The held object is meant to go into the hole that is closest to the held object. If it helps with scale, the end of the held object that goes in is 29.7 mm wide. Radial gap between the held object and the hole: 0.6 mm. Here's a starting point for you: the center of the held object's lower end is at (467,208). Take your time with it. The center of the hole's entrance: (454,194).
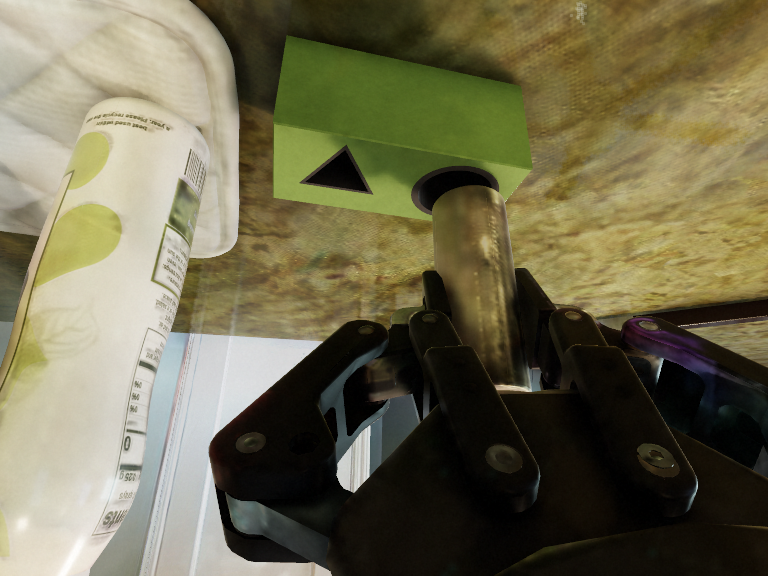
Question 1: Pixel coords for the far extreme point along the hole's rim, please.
(456,214)
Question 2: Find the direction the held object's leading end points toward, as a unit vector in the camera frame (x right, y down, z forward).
[0.01, -0.88, 0.47]
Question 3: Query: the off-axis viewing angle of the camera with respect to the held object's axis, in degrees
52.4°
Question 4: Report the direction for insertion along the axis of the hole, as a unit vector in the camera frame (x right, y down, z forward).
[0.02, -0.91, 0.41]
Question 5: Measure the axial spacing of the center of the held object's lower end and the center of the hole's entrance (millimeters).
7.8 mm
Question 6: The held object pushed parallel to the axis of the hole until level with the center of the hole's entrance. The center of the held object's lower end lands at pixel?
(466,192)
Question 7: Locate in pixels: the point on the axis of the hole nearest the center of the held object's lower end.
(455,209)
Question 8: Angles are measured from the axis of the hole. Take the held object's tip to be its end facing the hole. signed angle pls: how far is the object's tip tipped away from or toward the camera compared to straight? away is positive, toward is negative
+3.9°
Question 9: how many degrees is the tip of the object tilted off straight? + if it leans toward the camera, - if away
-3.9°
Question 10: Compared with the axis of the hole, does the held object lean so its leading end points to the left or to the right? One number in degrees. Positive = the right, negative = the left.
-1.2
